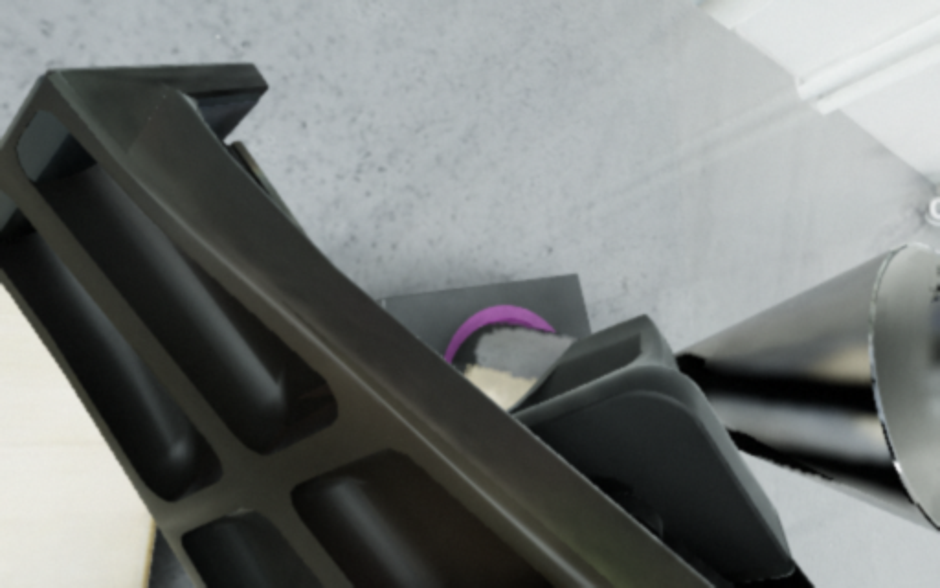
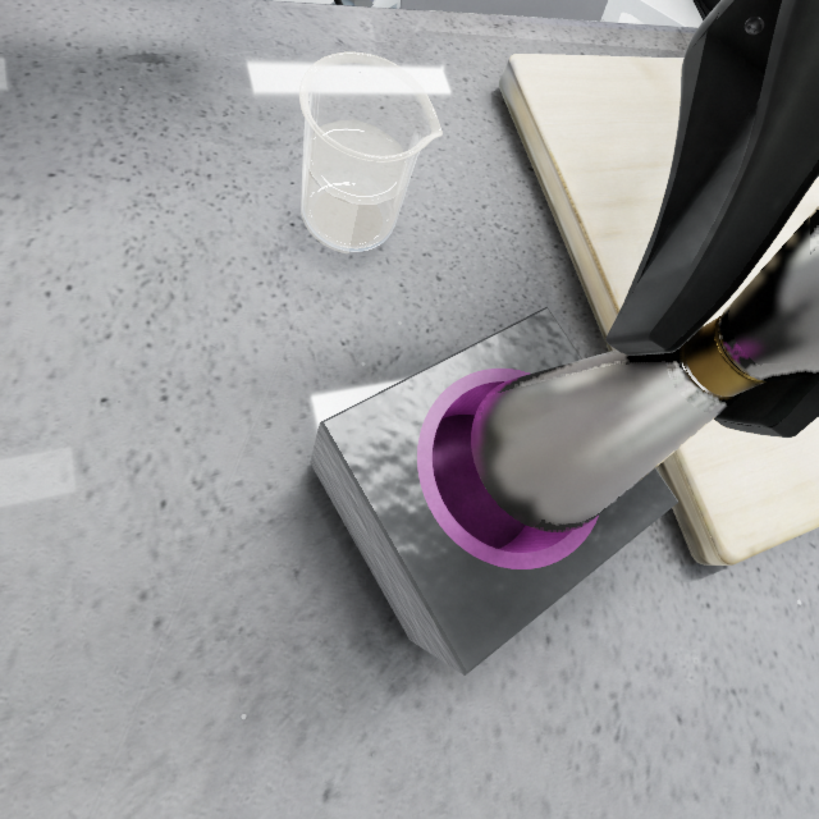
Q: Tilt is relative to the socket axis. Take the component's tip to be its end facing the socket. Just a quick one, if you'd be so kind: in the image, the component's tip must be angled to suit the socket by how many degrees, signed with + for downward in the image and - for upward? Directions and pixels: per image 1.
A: +3°

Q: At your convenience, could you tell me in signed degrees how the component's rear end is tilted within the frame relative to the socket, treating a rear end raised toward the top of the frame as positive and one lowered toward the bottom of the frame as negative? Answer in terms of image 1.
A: -3°

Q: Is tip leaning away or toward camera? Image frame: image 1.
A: away

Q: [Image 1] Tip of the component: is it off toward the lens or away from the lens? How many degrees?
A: Away from the lens, 5°

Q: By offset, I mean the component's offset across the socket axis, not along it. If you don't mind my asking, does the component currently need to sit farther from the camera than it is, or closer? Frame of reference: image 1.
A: farther

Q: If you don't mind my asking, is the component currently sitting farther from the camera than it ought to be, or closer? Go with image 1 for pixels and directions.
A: closer

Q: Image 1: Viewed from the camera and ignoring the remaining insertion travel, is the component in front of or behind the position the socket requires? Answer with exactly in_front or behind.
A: in_front
